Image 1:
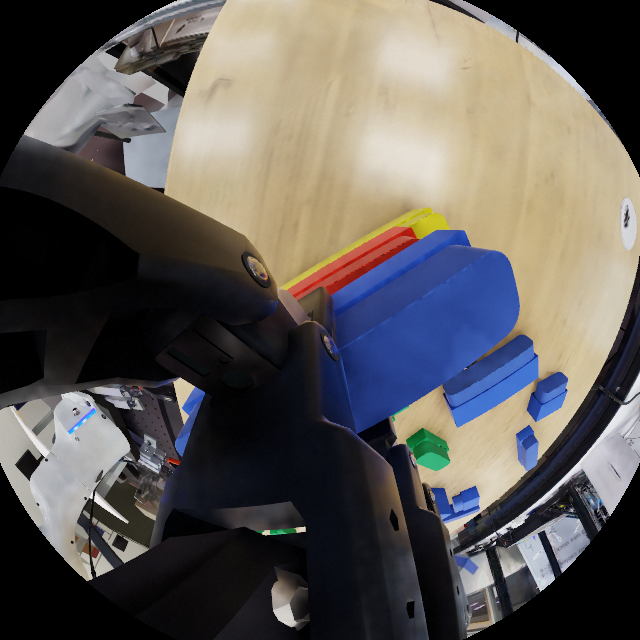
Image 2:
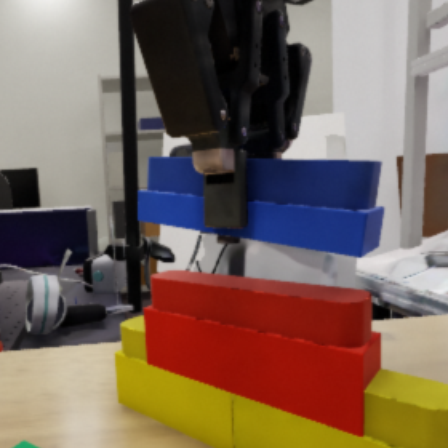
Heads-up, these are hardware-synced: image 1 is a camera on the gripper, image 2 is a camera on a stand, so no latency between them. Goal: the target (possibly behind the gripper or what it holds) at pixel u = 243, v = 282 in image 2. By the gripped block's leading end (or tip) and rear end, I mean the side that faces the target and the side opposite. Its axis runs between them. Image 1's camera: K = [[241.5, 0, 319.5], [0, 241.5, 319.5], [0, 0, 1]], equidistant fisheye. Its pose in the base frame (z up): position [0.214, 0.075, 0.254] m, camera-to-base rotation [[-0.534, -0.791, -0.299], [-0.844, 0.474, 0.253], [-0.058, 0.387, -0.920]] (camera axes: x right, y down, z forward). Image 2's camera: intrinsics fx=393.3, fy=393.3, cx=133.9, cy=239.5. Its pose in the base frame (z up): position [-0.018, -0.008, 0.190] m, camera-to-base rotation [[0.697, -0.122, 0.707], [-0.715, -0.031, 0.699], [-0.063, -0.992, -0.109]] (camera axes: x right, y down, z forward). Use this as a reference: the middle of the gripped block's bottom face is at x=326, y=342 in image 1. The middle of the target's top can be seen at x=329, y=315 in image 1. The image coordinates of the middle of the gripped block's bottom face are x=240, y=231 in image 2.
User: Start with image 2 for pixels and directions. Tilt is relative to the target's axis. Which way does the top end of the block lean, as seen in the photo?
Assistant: Right
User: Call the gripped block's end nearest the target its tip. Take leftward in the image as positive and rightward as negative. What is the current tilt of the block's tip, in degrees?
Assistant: 6.0°
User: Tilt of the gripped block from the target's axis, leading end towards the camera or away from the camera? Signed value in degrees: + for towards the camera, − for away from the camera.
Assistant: -4.2
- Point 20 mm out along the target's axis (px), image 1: x=328, y=332
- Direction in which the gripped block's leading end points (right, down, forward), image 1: [-0.06, -0.33, 0.94]
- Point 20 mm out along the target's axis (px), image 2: x=241, y=247
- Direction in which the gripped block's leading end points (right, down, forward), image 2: [-0.02, 0.98, 0.21]
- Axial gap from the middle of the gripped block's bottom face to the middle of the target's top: 28.5 mm
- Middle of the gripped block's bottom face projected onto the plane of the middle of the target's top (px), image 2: x=242, y=282
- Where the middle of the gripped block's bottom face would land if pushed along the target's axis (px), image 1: x=328, y=316
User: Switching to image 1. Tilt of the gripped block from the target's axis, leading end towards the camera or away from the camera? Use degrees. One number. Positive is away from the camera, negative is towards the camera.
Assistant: 3.6
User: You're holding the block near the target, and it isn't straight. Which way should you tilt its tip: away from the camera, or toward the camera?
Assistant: toward
